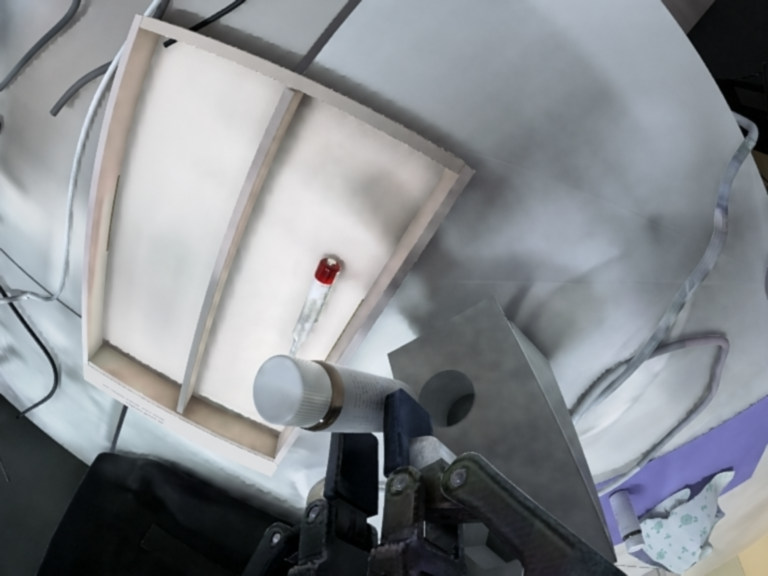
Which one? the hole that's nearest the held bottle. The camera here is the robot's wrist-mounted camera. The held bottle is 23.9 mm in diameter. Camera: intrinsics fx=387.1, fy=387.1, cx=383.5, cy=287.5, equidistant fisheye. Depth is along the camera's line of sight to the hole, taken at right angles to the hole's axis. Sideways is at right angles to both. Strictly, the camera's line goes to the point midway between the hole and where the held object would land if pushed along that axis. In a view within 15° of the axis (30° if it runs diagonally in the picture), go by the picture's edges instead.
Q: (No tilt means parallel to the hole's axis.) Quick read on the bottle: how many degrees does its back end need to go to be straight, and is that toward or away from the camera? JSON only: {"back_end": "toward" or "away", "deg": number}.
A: {"back_end": "away", "deg": 11.3}
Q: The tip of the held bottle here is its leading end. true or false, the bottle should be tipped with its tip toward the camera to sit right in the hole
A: true
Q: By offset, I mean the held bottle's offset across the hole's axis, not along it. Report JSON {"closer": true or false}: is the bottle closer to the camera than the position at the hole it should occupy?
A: {"closer": false}
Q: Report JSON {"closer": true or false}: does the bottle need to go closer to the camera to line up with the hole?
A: {"closer": true}
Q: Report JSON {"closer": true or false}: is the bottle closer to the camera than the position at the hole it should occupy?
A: {"closer": false}
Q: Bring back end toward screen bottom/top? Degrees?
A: Toward screen top, 10.3°
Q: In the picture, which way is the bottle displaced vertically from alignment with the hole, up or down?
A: Down
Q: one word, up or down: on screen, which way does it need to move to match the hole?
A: up
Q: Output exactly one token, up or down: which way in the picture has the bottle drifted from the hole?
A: down
